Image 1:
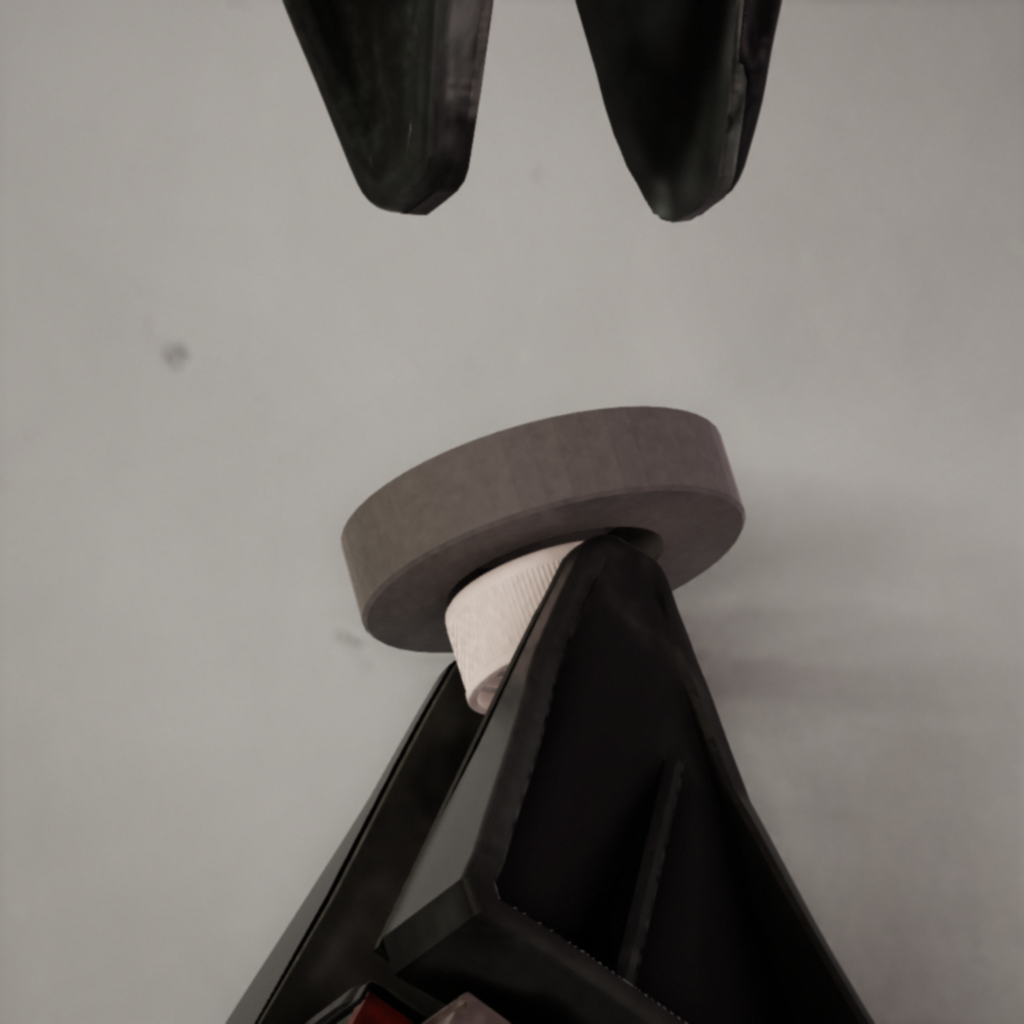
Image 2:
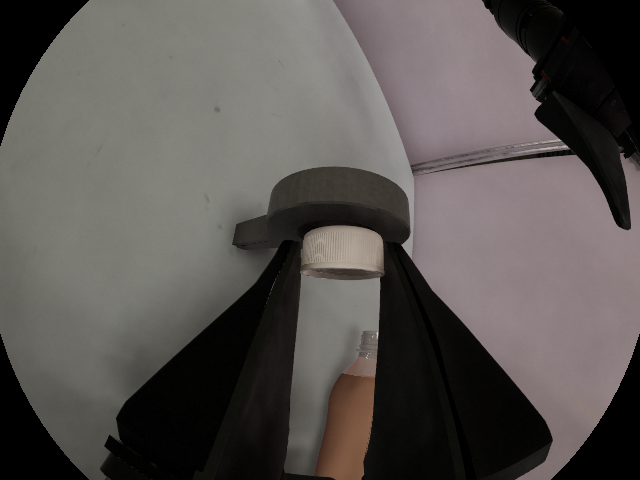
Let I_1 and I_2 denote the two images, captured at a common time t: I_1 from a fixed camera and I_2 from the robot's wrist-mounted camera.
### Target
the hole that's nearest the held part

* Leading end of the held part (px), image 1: (540, 581)
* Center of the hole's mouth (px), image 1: (555, 574)
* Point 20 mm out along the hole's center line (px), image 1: (594, 704)
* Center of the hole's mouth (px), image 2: (337, 236)
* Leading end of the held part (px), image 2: (343, 237)
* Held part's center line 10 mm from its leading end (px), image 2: (342, 264)
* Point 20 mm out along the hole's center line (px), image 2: (333, 287)
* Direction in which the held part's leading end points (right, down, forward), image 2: [0.06, -0.96, 0.28]
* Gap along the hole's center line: 2 mm
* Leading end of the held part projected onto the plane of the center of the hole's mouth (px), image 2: (343, 232)
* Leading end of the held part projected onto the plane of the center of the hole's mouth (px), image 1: (536, 569)
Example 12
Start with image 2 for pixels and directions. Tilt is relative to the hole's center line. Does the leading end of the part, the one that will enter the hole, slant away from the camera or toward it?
toward
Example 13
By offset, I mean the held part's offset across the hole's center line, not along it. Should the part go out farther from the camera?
Yes
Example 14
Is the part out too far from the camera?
No
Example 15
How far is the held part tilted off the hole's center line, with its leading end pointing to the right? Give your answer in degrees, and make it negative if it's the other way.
-1.7
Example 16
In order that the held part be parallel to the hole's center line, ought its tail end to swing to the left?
Yes
